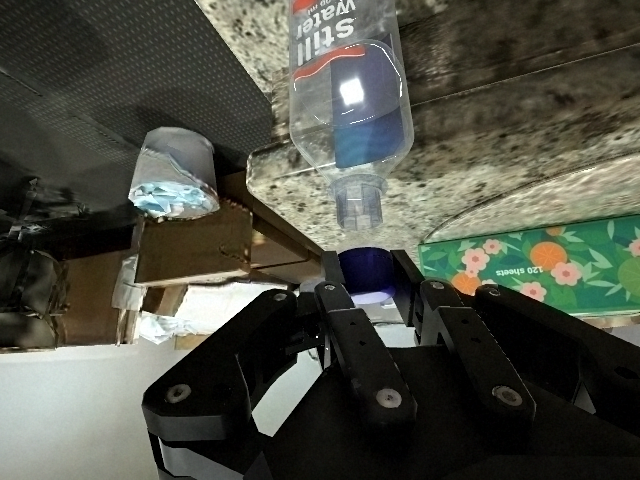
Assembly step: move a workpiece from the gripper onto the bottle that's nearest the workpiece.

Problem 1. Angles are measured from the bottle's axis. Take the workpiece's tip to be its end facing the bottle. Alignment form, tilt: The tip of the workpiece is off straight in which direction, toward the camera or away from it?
The tip is off straight by 6° away from the camera.
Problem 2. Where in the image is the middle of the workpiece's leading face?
(362, 258)
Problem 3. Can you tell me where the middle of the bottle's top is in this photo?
(360, 222)
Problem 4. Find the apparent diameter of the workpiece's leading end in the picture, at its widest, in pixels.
58
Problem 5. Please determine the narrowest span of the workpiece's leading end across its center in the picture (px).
21
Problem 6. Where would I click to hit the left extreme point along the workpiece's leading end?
(334, 260)
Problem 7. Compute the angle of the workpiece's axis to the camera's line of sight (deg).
69
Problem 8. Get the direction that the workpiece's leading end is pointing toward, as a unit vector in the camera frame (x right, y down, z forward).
[-0.03, -0.91, 0.42]
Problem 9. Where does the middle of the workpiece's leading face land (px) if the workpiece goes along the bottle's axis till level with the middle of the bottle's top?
(360, 224)
